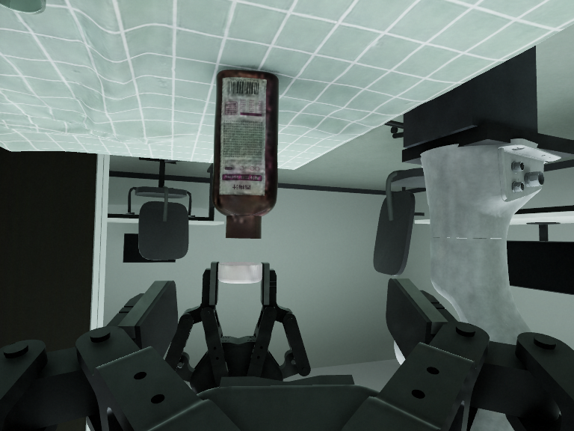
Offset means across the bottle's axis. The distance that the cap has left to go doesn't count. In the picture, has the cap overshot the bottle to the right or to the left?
It has overshot to the left.
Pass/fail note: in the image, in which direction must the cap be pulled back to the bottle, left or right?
Right
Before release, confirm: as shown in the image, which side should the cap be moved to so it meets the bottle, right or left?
Right
